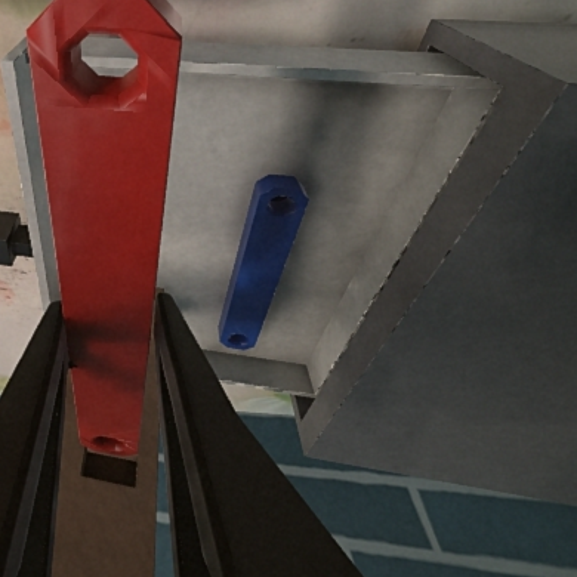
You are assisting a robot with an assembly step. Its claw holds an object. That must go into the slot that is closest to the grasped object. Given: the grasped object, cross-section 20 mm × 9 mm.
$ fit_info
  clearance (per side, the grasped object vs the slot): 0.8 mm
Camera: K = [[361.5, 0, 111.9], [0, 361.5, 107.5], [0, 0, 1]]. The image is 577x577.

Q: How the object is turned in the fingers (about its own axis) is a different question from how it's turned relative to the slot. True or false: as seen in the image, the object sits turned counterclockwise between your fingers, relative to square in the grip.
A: False
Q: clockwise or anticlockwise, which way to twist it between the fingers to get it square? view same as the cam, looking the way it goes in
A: anticlockwise
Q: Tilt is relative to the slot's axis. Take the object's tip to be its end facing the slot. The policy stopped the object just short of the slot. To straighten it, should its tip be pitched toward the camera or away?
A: Its tip should be pitched toward the camera.
